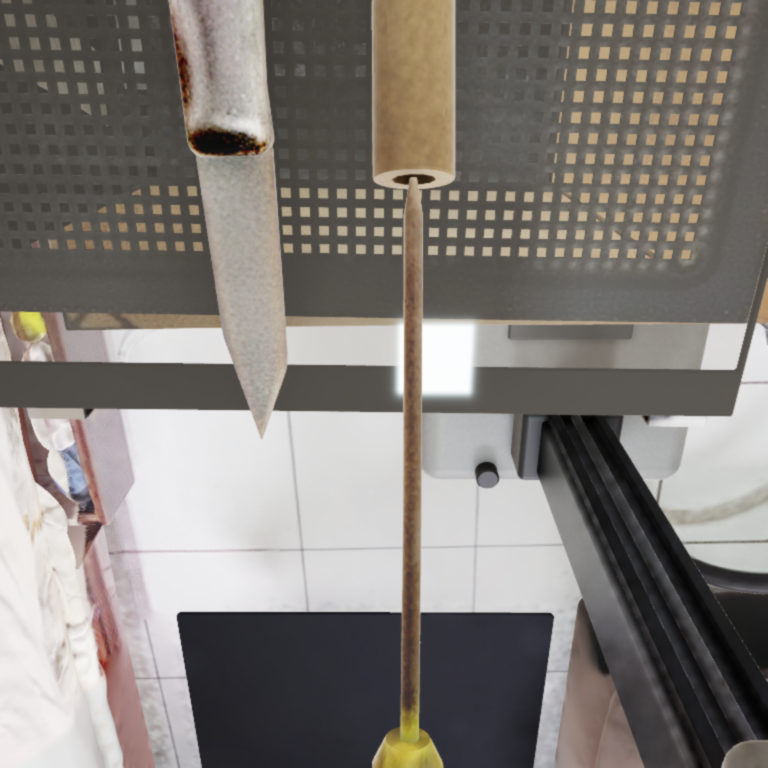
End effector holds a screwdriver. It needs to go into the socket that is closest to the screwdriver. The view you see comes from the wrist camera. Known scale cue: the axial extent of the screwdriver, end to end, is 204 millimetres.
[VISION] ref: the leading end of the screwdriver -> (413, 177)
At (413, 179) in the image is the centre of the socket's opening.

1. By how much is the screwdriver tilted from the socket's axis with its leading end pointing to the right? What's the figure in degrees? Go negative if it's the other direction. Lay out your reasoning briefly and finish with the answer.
Leading end at (413, 177)
50 mm back along its center line: (411, 404)
If it were straight, that would be at (414, 404)
The difference has a component of 2.5 px to the left
At about 4.49 px/mm, that's 2.5 / 4.49 = 0.6 mm
Its tail end leans asin(0.6 / 50) = 1° that way, so its leading end points to the right
Answer: 1
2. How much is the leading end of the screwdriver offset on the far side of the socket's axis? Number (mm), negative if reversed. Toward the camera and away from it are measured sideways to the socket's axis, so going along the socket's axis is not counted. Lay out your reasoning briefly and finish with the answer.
Leading end at (413, 177), socket at (413, 179)
Gap along the axis ≈ 1.7 mm
Pushed straight in, it lands at (413, 170)
Its miss has a component of 9.4 px nearer to the camera
Scale that way ≈ 1.14 px/mm
Offset = 9.4 / 1.14 = 8.2 mm
Answer: -8.2
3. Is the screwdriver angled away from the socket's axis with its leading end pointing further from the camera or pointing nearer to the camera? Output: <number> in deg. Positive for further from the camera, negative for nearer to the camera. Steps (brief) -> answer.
If it were straight, the screwdriver would be seen about 76° from end-on
It's seen about 75° from end-on
Its tail end leans 76 - 75 = 1° nearer to the camera, so its leading end points further from the camera
Answer: 1
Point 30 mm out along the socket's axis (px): (414, 309)
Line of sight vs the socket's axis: 76°
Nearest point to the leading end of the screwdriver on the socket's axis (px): (413, 186)
